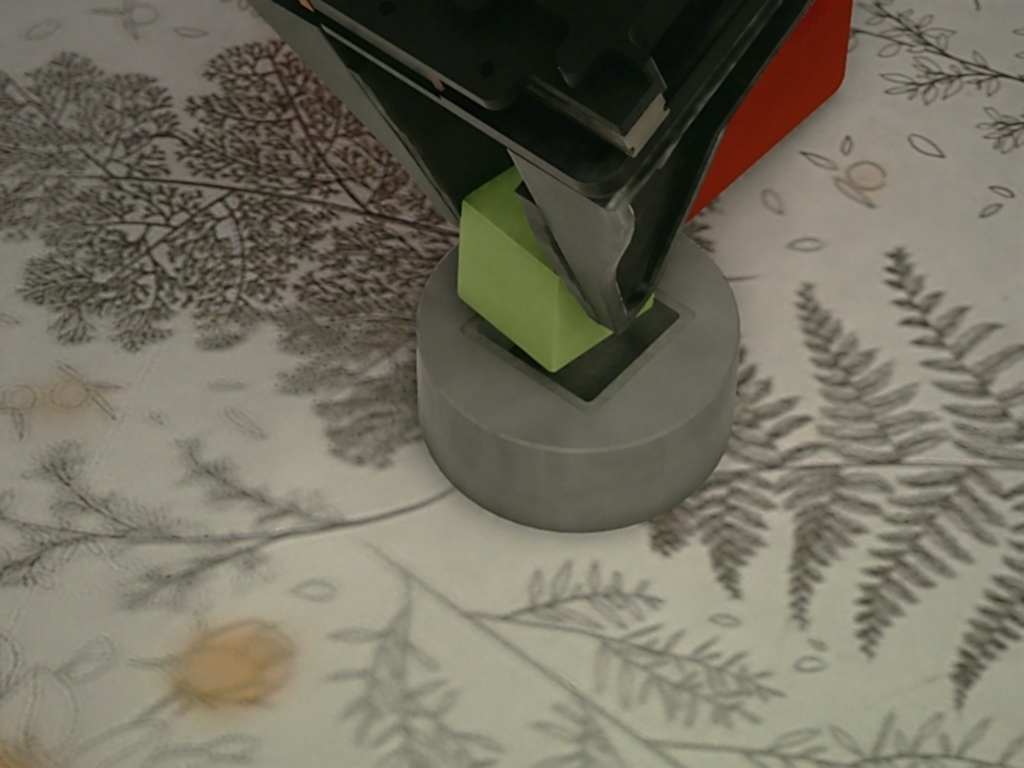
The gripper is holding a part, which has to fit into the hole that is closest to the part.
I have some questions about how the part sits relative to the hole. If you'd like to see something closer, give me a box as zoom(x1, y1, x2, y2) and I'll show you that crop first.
zoom(380, 100, 820, 540)
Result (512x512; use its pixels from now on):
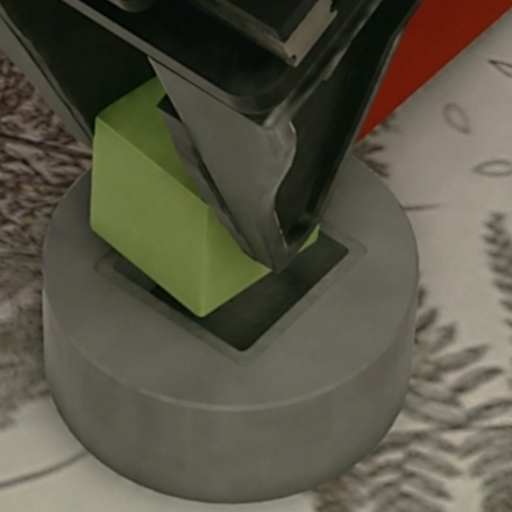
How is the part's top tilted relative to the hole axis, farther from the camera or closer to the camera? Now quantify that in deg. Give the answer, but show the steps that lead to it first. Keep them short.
If it were straight, the part would be seen about 40° from end-on
It's seen about 43° from end-on
Its top leans 43 - 40 = 3° farther from the camera, so its leading end points closer to the camera
Answer: 3 deg farther
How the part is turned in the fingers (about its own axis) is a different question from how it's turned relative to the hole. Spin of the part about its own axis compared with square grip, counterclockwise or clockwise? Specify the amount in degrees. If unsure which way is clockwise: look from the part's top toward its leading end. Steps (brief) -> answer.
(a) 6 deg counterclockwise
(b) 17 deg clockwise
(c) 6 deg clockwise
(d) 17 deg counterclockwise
Across its leading end, its midline runs from (147, 189) to (260, 281)
Square in the fingers, that would run from (141, 194) to (266, 276)
So it's rolled about 6° clockwise
Answer: c
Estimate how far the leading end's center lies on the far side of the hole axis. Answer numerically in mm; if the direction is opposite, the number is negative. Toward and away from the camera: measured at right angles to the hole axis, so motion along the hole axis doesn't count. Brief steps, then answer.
Leading end at (203, 235), hole at (230, 258)
Gap along the axis ≈ 1.6 mm
Pushed straight in, it lands at (203, 241)
Its miss has a component of 16.3 px farther from the camera
Scale that way ≈ 5.05 px/mm
Offset = 16.3 / 5.05 = 3.2 mm
Answer: +3.2
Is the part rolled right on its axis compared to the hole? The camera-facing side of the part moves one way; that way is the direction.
No
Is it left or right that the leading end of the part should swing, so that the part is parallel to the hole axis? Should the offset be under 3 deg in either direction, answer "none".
none
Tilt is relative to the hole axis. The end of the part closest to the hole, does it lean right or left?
It leans left.
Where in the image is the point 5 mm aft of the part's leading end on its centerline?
(205, 212)
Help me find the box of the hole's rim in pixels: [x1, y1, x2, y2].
[109, 166, 351, 354]
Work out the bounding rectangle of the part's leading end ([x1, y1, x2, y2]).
[87, 151, 319, 321]
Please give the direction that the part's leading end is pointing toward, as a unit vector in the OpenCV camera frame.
[-0.04, 0.66, 0.75]
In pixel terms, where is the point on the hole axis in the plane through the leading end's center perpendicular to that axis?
(230, 252)
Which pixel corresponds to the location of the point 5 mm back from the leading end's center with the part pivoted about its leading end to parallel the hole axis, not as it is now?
(203, 213)
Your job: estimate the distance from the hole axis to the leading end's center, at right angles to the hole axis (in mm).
5.3
